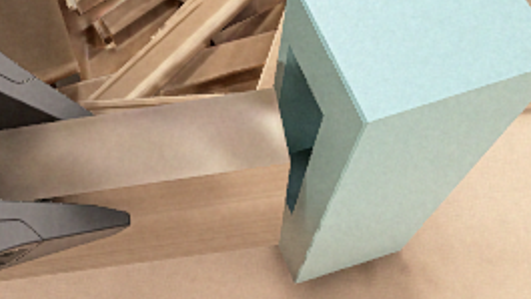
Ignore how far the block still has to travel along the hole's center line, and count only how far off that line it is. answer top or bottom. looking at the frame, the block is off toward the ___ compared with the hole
bottom

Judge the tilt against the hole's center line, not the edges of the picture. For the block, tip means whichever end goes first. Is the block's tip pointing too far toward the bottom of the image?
Yes

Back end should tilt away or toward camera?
toward

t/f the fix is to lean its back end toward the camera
true
